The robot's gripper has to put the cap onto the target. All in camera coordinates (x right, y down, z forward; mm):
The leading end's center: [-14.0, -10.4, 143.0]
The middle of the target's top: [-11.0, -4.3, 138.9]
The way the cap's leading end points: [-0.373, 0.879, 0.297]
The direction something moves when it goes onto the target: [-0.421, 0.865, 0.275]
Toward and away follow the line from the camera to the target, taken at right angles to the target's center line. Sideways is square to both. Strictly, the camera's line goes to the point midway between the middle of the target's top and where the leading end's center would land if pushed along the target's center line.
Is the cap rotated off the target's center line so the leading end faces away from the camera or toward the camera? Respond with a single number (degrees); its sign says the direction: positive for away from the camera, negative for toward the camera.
1
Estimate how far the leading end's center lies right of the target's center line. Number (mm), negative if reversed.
-5
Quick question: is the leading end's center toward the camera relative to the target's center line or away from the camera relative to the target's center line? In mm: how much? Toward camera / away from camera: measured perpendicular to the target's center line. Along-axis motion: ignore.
Away, 6 mm
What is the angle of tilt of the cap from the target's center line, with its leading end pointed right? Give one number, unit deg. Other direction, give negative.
3
